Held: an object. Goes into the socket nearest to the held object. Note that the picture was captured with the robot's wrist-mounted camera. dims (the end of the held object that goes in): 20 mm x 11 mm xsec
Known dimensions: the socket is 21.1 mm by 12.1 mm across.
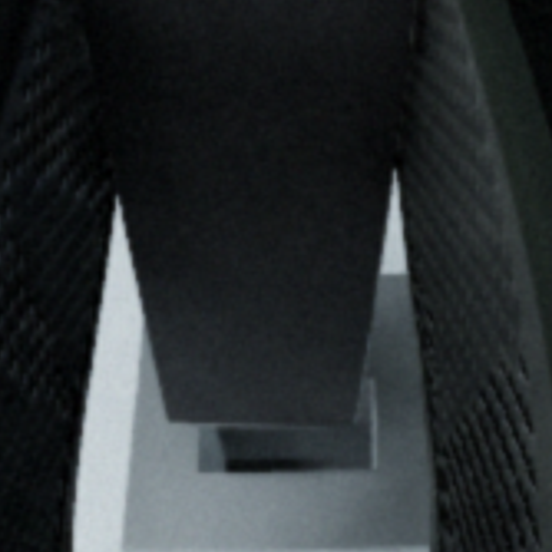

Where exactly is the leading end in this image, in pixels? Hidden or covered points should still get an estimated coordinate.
(263, 408)
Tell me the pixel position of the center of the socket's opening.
(287, 425)
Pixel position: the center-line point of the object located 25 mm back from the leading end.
(260, 296)
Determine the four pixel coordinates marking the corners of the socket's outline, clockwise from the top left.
(202, 382), (373, 377), (377, 469), (196, 472)
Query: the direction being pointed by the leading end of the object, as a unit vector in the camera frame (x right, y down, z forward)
[0.06, 0.68, 0.73]
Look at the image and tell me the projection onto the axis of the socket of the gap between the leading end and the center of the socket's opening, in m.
0.0060
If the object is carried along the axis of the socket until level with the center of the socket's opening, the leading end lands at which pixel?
(267, 429)
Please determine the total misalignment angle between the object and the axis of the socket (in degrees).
4
